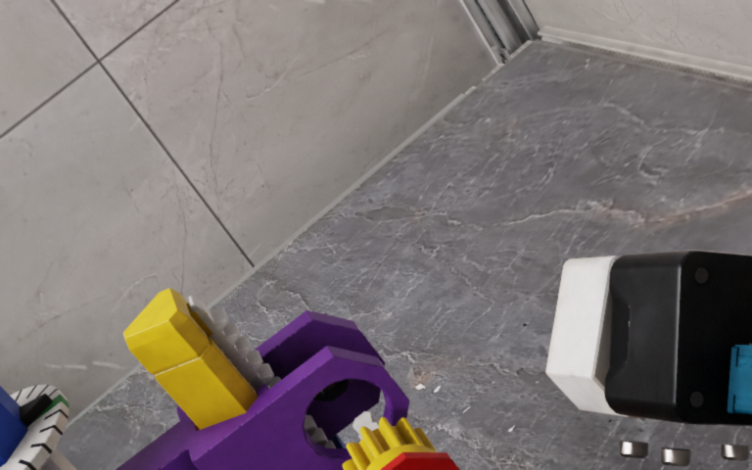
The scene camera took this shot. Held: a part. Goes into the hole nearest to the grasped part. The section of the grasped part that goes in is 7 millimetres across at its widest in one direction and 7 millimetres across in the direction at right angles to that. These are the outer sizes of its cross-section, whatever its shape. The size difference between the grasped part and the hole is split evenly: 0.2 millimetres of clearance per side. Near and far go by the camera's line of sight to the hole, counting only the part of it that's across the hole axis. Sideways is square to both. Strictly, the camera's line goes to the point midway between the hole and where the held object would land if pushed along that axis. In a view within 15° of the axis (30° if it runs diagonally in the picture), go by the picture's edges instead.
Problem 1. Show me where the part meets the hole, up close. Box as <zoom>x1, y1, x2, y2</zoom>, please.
<zoom>260, 310, 420, 470</zoom>
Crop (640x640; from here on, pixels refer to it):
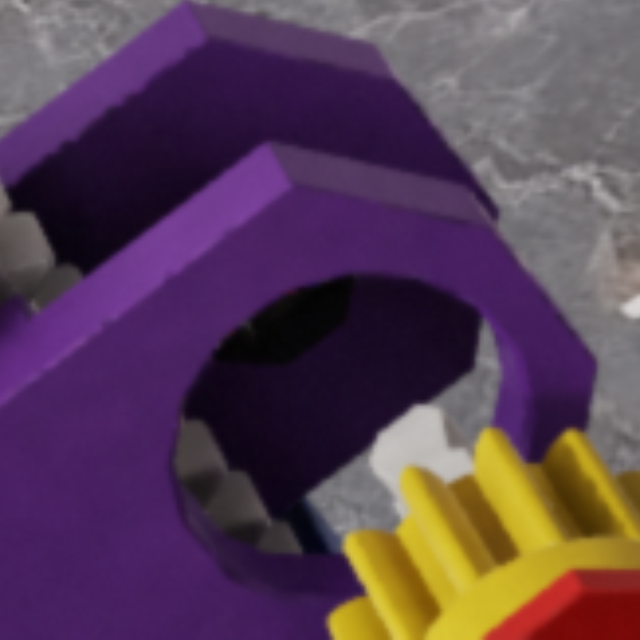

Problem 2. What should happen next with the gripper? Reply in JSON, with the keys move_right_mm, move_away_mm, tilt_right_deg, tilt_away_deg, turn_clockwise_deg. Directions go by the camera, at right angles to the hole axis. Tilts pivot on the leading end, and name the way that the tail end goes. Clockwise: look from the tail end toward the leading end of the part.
{"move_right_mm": -4.3, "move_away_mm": 0.8, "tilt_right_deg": -1, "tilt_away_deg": -1, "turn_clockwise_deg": 1}

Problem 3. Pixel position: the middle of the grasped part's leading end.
(412, 437)

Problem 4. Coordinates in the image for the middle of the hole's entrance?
(266, 282)

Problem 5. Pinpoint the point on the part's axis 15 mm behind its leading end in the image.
(470, 532)

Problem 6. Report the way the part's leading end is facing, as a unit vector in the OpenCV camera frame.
[-0.30, -0.36, 0.88]

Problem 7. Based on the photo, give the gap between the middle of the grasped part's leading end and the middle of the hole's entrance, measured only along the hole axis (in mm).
32.6

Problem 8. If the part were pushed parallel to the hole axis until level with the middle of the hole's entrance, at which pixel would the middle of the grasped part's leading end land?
(307, 250)
